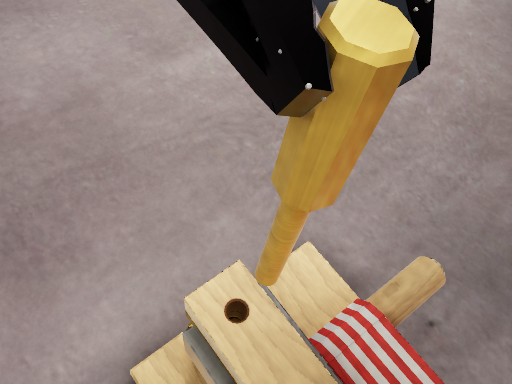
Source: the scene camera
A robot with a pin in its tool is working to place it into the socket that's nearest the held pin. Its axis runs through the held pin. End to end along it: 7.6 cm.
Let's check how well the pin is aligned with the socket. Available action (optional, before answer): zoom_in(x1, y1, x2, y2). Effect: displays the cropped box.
zoom_in(180, 180, 330, 330)
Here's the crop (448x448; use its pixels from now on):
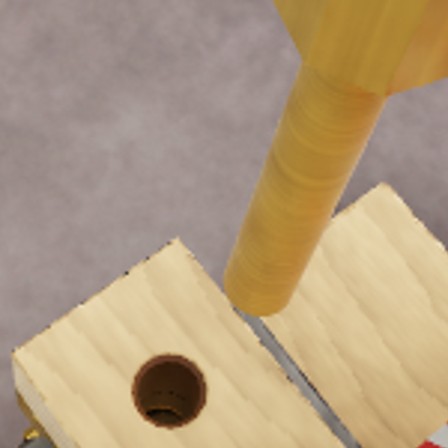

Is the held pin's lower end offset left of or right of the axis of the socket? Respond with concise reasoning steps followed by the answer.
Lower end at [256, 289], socket at [169, 390]
Gap along the axis ≈ 31.4 mm
Pushed straight in, it lands at [223, 392]
Its miss has a component of 52.4 px right
Scale that way ≈ 9.72 px/mm
Offset = 52.4 / 9.72 = 5.4 mm
So: Right

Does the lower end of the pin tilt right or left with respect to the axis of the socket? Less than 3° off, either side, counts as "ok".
ok

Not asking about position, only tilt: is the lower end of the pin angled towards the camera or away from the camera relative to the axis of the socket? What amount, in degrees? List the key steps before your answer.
Lower end at [256, 289]
30 mm back along its center line: [330, 114]
If it were straight, that would be at [306, 132]
The difference has a component of 24.7 px away from the camera
At about 13.5 px/mm, that's 24.7 / 13.5 = 1.8 mm
Its tail end leans asin(1.8 / 30) = 3° that way, so its lower end points towards the camera
So: 3° towards
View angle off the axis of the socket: 16°
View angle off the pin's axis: 24°
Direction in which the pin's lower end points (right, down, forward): [-0.14, 0.54, 0.83]
